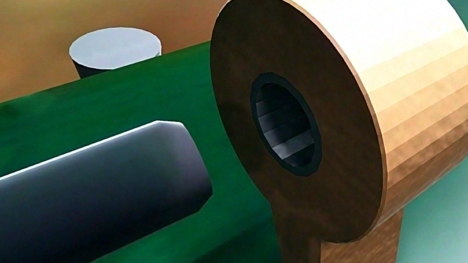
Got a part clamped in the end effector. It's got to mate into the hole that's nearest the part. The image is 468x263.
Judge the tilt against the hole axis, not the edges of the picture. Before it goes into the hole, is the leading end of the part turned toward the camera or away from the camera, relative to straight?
toward
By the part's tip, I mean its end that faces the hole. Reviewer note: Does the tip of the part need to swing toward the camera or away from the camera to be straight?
The tip needs to swing 11° away from the camera.
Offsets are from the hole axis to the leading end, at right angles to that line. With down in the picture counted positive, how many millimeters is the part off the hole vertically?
-1.7 mm
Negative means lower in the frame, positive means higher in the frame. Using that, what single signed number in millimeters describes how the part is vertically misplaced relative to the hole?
+1.7 mm
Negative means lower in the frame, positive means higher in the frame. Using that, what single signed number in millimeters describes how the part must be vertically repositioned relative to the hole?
-1.7 mm
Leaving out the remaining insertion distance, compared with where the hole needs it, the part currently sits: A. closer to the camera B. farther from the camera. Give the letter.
B
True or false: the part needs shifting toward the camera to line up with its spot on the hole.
True
